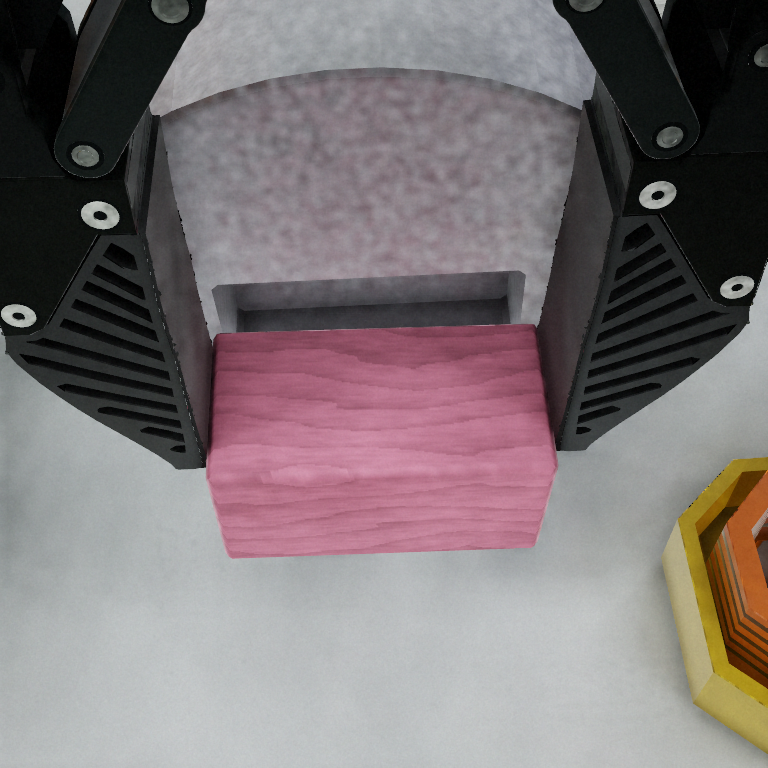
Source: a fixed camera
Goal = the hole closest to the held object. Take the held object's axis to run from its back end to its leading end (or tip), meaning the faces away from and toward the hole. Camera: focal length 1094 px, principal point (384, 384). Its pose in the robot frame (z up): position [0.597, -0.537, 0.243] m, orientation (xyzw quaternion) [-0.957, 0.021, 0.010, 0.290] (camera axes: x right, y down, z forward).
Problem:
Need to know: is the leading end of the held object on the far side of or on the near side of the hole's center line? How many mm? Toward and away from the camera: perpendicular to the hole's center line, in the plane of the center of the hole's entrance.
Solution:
near side, 3.9 mm
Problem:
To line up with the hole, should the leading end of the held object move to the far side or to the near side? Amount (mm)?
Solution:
far side, 3.9 mm
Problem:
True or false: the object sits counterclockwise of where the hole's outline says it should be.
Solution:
False.
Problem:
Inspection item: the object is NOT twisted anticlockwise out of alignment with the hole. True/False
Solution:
True
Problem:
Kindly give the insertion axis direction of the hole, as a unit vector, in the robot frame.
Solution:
[0.00, 1.00, 0.00]
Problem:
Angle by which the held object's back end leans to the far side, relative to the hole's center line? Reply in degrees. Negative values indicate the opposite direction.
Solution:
0
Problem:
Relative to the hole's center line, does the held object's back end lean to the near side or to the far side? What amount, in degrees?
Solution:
0 degrees
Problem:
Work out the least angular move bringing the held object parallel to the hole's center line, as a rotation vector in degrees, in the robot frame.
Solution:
[0, 0, 0]
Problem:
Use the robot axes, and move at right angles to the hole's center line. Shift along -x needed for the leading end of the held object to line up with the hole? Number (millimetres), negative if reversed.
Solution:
0.6
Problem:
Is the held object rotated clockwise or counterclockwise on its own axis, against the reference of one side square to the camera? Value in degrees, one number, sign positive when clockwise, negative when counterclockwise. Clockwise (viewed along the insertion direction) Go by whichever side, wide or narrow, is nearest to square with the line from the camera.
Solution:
2
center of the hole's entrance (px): (371, 328)
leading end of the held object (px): (376, 372)
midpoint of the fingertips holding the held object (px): (378, 425)
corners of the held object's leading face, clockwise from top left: (212, 328), (537, 318), (519, 411), (231, 421)
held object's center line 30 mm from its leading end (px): (381, 499)
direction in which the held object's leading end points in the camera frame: [-0.04, -0.83, 0.56]
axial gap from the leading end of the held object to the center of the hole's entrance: 14.4 mm
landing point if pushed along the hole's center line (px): (373, 317)
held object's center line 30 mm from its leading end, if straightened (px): (380, 500)
